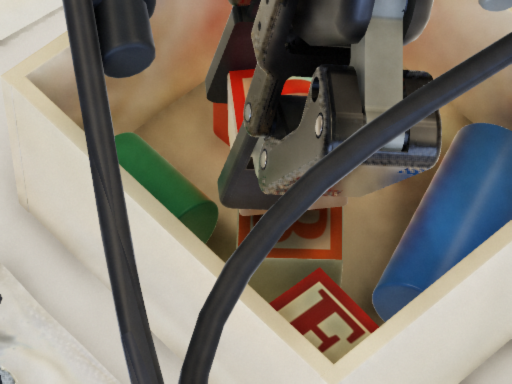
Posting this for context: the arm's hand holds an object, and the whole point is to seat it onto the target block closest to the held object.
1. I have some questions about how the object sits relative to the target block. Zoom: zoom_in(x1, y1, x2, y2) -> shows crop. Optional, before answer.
zoom_in(130, 70, 410, 350)
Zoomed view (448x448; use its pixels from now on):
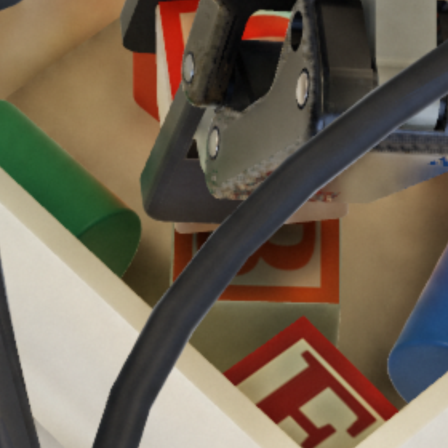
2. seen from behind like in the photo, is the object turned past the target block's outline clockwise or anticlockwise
anticlockwise
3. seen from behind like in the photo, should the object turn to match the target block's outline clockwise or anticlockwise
clockwise
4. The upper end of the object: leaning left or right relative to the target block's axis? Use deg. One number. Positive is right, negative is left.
0
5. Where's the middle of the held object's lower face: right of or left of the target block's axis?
left
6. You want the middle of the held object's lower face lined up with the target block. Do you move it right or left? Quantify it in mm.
right, 2 mm
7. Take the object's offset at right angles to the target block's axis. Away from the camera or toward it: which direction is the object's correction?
Toward the camera.
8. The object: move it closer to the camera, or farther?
Closer
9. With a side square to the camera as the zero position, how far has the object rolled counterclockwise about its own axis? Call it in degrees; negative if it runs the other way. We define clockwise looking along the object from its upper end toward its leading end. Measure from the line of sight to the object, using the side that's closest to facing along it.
9
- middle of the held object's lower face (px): (251, 158)
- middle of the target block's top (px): (256, 231)
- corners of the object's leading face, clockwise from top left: (156, 97), (325, 80), (349, 220), (175, 237)
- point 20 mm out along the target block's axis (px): (259, 166)
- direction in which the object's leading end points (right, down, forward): [0.00, 0.55, 0.84]
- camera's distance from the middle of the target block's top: 57.5 cm
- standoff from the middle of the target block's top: 6 mm
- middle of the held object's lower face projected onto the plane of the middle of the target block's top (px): (250, 177)
